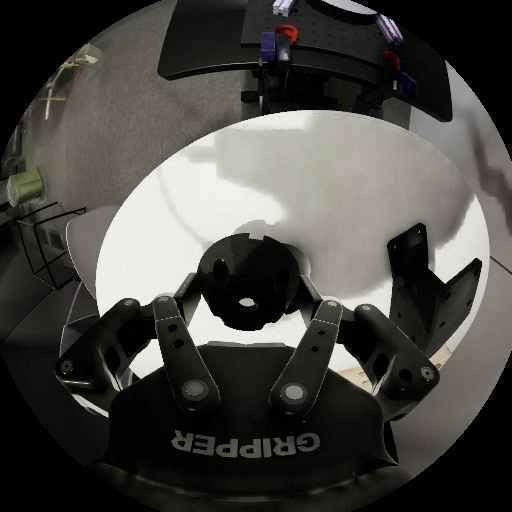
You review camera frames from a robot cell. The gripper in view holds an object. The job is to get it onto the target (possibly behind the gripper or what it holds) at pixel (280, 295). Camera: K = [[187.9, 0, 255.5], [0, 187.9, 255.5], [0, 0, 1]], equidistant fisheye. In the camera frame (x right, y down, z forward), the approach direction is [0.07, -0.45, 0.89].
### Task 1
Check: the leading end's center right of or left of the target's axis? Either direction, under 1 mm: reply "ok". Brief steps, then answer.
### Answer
Leading end at (248, 282), target at (280, 295)
Gap along the axis ≈ 14.9 mm
Pushed straight on, it lands at (250, 271)
Its miss has a component of 31.4 px left
Scale that way ≈ 1.26 px/mm
Offset = 31.4 / 1.26 = 24.9 mm
Answer: left
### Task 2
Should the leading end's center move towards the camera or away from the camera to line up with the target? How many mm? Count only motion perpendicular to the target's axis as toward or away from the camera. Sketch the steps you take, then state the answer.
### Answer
Leading end at (248, 282), target at (280, 295)
Gap along the axis ≈ 14.9 mm
Pushed straight on, it lands at (250, 271)
Its miss has a component of 21.9 px towards the camera
Scale that way ≈ 1.03 px/mm
Offset = 21.9 / 1.03 = 21.3 mm
Answer: away, 21.3 mm
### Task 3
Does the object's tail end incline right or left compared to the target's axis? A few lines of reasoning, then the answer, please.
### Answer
Leading end at (248, 282)
20 mm back along its center line: (247, 301)
If it were straight, that would be at (244, 301)
The difference has a component of 3.0 px right
At about 1.62 px/mm, that's 3.0 / 1.62 = 1.9 mm
Its tail end leans asin(1.9 / 20) = 5° that way, so its leading end points left
Answer: right
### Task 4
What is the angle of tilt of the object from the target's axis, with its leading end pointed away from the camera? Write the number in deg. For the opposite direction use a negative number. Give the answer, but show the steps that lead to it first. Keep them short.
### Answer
If it were straight, the object would be seen about 35° from end-on
It's seen about 35° from end-on
Its tail end leans 35 - 35 = 0°
Answer: 0
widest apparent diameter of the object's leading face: 103 px
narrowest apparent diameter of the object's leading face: 86 px
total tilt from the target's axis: 5 degrees
